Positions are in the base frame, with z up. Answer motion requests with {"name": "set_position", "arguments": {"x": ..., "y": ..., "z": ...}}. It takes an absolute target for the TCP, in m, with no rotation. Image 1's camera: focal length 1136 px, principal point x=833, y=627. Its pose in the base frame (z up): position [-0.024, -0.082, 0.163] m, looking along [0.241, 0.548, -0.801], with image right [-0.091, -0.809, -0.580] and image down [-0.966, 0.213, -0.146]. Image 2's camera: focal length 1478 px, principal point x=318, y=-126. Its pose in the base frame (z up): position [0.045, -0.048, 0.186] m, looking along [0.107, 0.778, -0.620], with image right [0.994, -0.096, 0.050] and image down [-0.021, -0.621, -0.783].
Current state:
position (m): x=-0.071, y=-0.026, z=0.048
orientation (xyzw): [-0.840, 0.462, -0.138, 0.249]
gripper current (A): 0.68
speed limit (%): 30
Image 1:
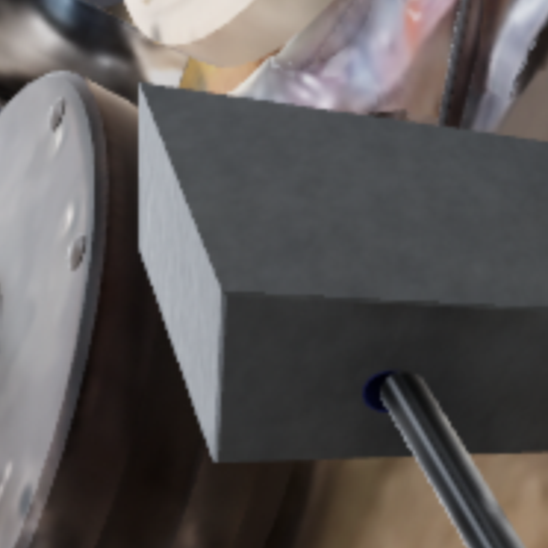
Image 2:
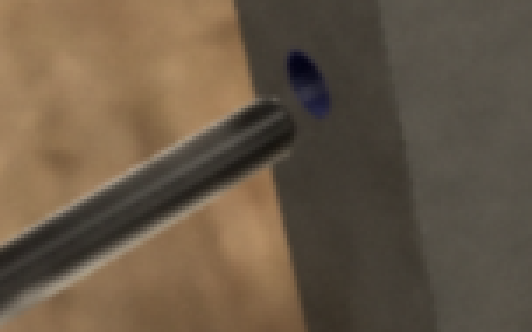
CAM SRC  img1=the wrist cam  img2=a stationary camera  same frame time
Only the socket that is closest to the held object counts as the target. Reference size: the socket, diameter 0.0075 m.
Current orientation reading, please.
[-0.840, 0.462, -0.138, 0.249]
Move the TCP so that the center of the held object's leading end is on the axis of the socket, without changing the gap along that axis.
{"name": "set_position", "arguments": {"x": -0.074, "y": -0.021, "z": 0.044}}
